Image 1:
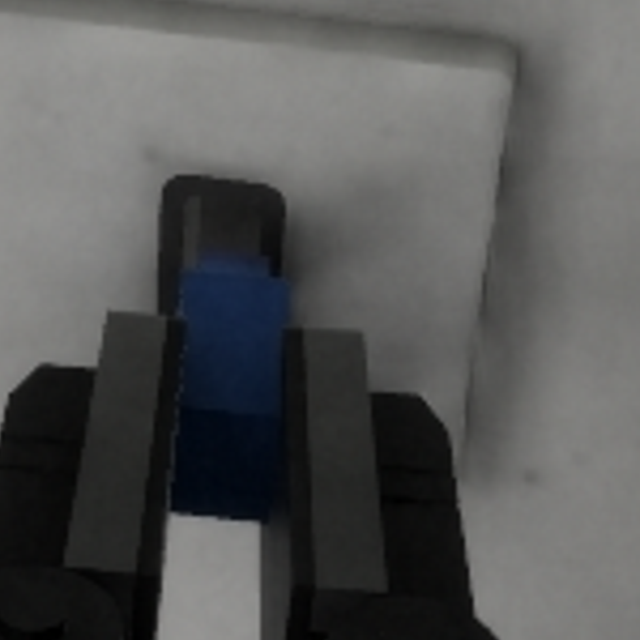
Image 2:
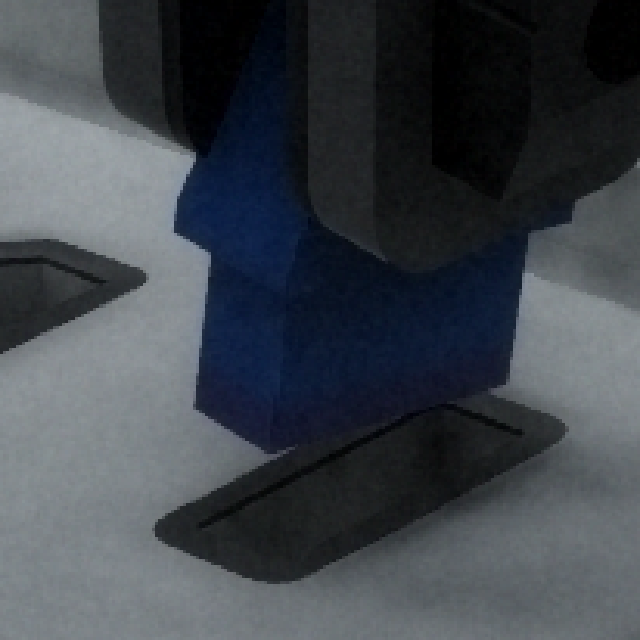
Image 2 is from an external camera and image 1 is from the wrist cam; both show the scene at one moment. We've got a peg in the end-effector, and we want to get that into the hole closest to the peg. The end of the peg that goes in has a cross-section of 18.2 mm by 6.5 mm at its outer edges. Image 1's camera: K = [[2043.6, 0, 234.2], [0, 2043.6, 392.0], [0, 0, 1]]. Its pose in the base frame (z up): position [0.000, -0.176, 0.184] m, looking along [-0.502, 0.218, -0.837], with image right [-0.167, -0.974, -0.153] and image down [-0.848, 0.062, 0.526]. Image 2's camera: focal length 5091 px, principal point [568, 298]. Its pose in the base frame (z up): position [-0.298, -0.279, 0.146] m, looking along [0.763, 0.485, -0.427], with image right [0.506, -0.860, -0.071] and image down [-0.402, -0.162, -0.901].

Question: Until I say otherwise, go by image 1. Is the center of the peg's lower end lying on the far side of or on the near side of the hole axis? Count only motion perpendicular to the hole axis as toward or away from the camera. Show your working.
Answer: Image 1: leading end at [225, 342], hole at [217, 290]
Image 2: leading end at [352, 395], hole at [362, 478]
Let g be the gap along the axis, d the offset away from image 1's camera, and s the offset to the right in image 1
s ≈ 2.2 mm
In image 1 it looks 4.4 mm out along the axis: 0.51 g + 0.86 d - 0.01 s = 4.4
In image 2 it looks 4.6 mm out along the axis: 0.89 g - 0.22 d - 0.4 s = 4.6
Solving: g = 6.5 mm, d = 1.3 mm
=> far side

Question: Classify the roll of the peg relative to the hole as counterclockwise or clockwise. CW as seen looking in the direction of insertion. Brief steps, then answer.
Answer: Across its leading end, its midline runs from [190, 339] to [259, 346]
Matched to the hole, that would run from [190, 340] to [259, 345]
So it's rolled about 2° clockwise
=> clockwise

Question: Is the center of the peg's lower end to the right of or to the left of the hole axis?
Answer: right

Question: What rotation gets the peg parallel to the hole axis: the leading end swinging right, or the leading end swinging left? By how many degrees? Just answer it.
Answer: 6° right

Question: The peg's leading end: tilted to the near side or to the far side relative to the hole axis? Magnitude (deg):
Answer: 11° to the far side

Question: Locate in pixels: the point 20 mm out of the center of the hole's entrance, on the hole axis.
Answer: [181, 400]

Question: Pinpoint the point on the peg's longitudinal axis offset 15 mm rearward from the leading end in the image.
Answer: [223, 407]

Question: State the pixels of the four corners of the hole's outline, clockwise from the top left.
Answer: [183, 195], [263, 205], [249, 380], [174, 370]

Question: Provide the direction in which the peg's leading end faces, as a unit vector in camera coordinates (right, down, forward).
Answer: [0.00, -0.40, 0.92]

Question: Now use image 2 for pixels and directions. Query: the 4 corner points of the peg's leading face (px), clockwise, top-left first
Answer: [190, 408], [431, 339], [509, 384], [268, 455]

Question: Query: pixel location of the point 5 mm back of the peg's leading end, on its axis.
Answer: [363, 314]

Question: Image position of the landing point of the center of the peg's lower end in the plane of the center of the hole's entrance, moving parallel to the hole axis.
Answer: [362, 499]

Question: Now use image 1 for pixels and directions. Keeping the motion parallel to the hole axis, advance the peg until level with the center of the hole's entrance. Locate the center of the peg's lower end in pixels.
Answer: [235, 308]

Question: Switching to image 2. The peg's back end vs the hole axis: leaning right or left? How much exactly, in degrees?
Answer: 12° right

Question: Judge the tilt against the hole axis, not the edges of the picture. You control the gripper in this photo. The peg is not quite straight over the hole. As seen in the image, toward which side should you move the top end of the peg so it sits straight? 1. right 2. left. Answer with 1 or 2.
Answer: 2
